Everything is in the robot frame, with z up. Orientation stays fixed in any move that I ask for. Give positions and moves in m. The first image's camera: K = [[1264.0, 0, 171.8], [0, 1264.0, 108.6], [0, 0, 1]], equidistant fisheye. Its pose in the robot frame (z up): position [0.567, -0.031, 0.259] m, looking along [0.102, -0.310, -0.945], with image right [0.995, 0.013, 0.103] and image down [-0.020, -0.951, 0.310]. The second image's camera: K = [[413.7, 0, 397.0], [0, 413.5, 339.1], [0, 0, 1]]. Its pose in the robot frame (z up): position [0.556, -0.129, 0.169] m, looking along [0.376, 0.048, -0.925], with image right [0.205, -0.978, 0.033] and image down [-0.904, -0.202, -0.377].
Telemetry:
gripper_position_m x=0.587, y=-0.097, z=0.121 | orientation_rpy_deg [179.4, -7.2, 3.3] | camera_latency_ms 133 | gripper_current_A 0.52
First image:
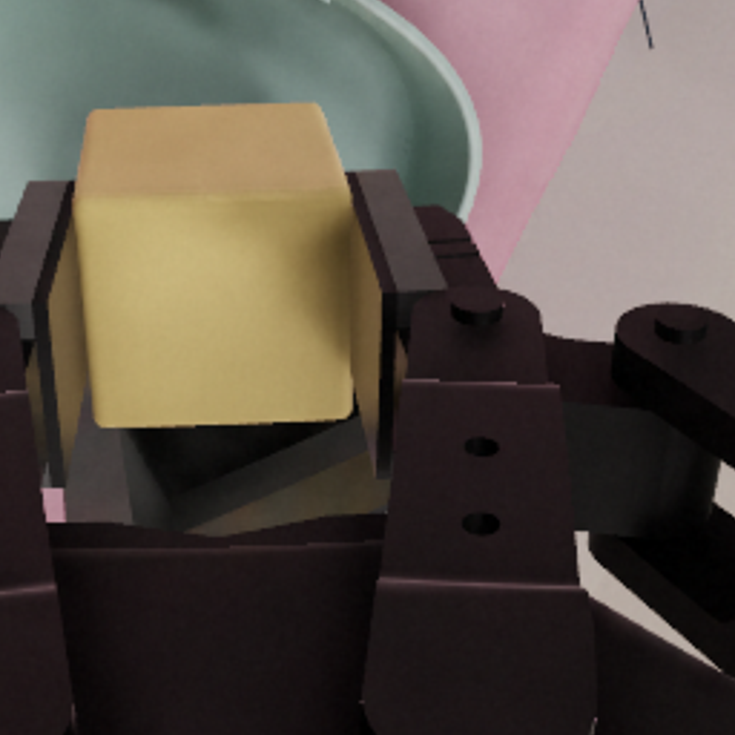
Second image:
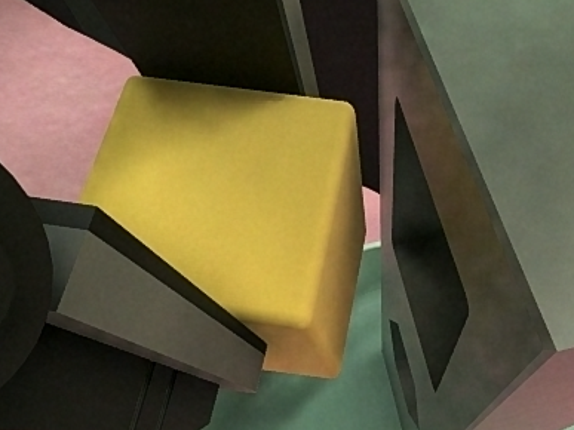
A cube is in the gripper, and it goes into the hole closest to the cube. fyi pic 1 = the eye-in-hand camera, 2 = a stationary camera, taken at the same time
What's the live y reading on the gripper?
-0.097
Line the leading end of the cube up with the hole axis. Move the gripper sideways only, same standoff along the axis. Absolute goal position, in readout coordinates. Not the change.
x=0.585, y=-0.098, z=0.120
